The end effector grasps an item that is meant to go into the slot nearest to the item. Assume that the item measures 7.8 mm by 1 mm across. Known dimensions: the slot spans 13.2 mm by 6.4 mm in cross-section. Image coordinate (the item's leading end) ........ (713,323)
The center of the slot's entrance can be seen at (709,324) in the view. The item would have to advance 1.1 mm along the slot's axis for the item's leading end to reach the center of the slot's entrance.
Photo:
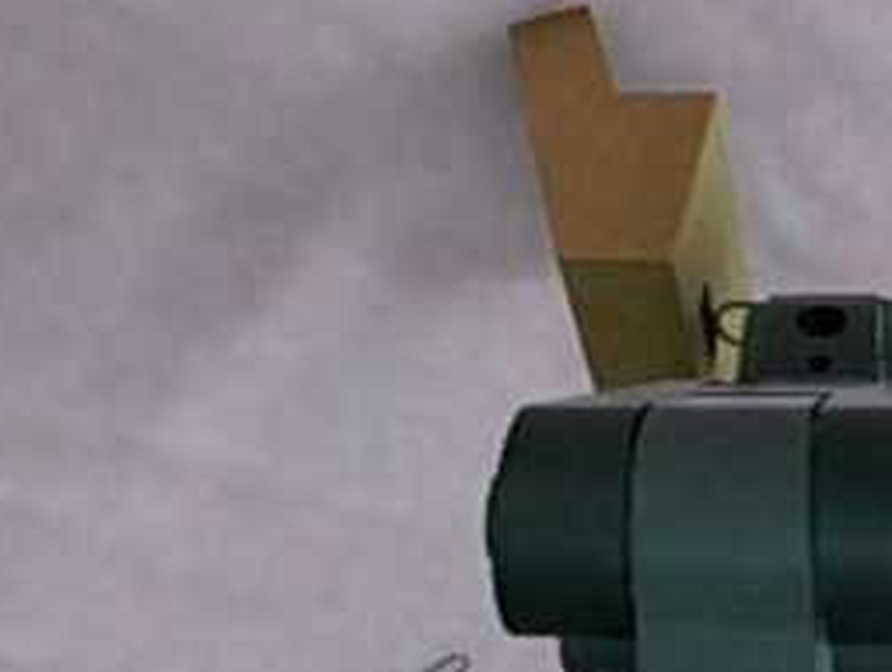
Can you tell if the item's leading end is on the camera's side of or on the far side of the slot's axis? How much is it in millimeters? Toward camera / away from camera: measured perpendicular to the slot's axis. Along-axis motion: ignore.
Can't tell exactly from this view: somewhere between 6 mm to the camera's side and 4 mm to the far side. A closer look or another angle would help.
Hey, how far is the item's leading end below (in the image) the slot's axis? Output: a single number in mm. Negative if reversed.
0
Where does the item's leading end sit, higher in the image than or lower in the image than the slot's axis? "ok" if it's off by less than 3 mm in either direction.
ok
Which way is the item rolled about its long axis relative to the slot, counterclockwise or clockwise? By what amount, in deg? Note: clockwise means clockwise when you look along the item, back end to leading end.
Can't tell exactly from this view: somewhere between 18.0° clockwise and 11.0° counterclockwise. A closer look or another angle would help.
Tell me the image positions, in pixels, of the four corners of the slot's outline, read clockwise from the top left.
(706,274), (719,339), (712,373), (698,308)
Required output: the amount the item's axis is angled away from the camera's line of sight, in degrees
77.2°
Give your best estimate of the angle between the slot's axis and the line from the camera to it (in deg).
77.4°
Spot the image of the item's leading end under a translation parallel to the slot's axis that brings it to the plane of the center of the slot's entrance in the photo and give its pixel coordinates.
(705,322)
